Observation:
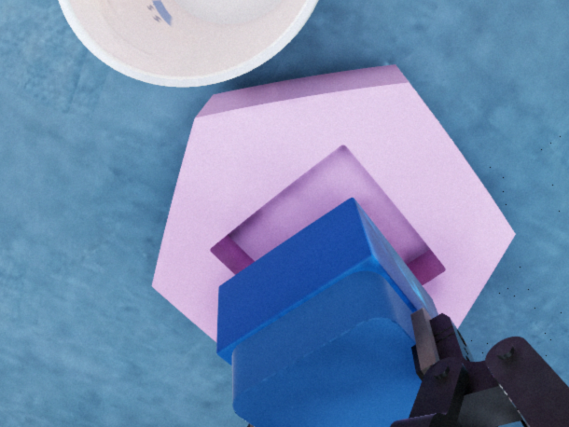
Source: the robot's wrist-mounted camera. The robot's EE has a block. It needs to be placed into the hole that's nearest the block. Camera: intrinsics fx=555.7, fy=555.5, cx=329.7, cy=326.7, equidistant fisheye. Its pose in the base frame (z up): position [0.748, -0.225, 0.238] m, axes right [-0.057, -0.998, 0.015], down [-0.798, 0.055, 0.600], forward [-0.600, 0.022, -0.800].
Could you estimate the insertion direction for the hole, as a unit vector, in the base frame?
[0.00, 0.00, -1.00]
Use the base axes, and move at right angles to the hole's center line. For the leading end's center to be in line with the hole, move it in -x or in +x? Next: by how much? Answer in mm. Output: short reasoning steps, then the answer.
Move right ≈ 0.2 mm, along [-0.03, -1.00, 0.00]
Move away from the camera ≈ -12.2 mm, along [-1.00, 0.03, 0.00]
x: 0.2 × -0.03 + -12.2 × -1.0 = 12.2 mm
Answer: 12.2 mm +x
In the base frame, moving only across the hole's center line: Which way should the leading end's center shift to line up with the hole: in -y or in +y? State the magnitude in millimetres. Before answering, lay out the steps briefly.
Move right ≈ 0.2 mm, along [-0.03, -1.00, 0.00]
Move away from the camera ≈ -12.2 mm, along [-1.00, 0.03, 0.00]
y: 0.2 × -1.0 + -12.2 × 0.03 = -0.6 mm
Answer: 0.6 mm -y
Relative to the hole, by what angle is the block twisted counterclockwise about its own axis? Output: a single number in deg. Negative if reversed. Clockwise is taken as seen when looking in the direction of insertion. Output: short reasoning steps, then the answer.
Across its leading end, its midline runs from x=268, y=332 to x=396, y=252
Matched to the hole, that would run from x=271, y=334 to x=393, y=248
So it's rolled about 4° clockwise
Answer: -4
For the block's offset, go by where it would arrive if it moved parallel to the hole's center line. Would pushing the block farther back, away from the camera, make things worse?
Yes
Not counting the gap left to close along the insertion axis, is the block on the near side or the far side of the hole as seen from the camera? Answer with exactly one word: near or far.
far
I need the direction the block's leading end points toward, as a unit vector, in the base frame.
[0.11, 0.11, -0.99]
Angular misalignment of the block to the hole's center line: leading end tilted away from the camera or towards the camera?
towards
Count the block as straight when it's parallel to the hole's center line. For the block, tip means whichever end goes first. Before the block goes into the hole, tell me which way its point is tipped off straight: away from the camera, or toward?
Toward
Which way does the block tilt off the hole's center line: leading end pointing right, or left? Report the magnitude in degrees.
6° left
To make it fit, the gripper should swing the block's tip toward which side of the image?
Right
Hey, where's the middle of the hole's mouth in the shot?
x=329, y=259
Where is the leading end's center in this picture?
x=329, y=293
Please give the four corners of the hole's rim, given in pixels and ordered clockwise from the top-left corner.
x=208, y=249, x=343, y=143, x=446, y=269, x=318, y=352
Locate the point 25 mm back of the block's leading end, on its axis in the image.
x=338, y=335
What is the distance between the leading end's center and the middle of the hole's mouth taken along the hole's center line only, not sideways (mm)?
7.4
